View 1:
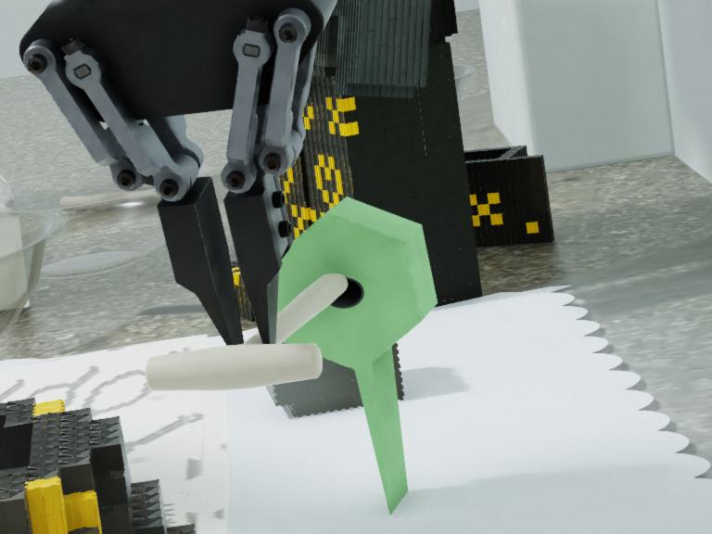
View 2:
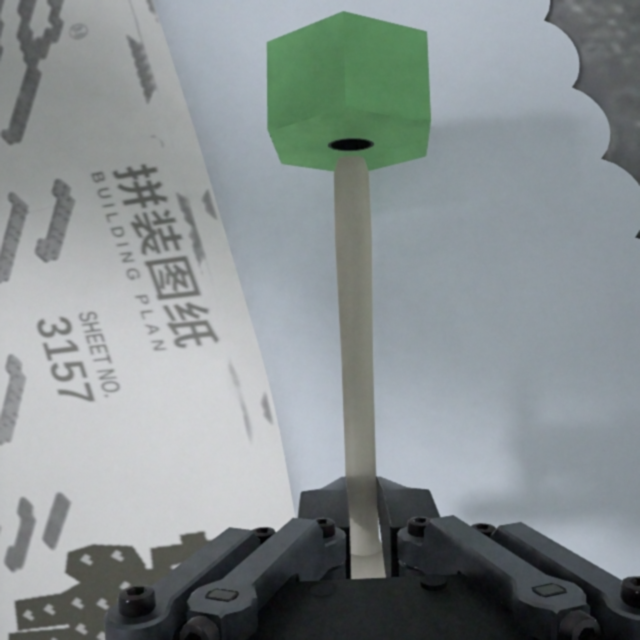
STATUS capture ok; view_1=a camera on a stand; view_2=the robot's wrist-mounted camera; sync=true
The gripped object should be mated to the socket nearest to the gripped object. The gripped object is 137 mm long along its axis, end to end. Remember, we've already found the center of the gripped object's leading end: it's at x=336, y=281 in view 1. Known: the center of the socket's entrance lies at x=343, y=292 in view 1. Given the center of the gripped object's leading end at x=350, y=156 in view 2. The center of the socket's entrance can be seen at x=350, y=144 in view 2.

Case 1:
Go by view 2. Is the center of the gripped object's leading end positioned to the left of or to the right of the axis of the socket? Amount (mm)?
0 mm

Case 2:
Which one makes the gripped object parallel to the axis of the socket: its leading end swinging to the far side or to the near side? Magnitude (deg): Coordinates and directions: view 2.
1 degree to the near side

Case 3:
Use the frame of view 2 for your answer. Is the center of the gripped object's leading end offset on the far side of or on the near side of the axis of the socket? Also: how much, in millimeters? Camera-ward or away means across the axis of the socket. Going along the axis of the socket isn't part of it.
6 mm to the near side

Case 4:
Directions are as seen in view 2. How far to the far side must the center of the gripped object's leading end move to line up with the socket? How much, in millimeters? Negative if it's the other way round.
6

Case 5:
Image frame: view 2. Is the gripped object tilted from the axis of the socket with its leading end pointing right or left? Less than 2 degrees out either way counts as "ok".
ok
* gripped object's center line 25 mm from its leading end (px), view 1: x=318, y=296
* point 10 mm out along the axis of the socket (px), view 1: x=336, y=299
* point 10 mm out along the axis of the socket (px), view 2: x=351, y=173
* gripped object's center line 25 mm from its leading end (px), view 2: x=353, y=230
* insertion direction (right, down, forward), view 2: [-0.02, -0.99, 0.15]
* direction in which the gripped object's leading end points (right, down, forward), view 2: [-0.02, -0.99, 0.16]
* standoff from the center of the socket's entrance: 6 mm
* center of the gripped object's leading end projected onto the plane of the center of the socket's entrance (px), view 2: x=350, y=138
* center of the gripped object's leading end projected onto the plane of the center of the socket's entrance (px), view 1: x=340, y=277

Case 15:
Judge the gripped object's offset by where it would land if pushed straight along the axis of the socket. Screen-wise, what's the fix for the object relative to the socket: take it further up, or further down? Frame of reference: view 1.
Take it further down on the screen.

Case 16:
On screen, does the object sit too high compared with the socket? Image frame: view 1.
Yes
